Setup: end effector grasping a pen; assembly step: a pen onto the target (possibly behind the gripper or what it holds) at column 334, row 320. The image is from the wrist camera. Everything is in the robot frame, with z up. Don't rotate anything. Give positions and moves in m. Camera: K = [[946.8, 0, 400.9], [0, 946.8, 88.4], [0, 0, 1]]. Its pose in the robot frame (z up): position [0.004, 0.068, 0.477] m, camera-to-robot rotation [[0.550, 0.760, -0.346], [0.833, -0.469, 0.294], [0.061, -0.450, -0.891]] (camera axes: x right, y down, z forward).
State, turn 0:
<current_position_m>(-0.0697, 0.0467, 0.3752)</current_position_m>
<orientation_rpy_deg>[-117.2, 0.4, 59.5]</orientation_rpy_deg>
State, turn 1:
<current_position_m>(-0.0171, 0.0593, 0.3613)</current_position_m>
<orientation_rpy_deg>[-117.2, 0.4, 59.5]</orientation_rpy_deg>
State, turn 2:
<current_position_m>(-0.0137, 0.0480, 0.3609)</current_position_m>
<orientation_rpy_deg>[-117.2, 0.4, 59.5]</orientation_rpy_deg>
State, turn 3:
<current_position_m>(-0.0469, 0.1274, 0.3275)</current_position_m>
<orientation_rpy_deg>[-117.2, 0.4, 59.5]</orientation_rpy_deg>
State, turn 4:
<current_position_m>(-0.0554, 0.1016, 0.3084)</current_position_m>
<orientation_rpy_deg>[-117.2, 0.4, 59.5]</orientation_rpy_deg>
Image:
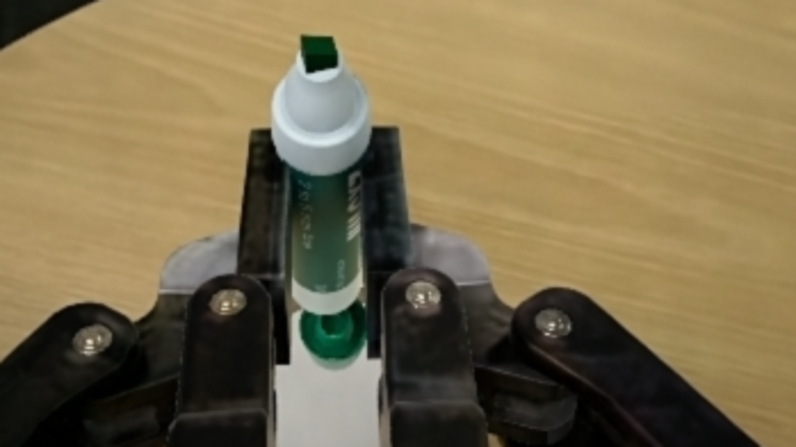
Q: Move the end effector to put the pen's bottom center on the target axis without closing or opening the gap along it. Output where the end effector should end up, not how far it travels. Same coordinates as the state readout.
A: (-0.0484, 0.0999, 0.3084)
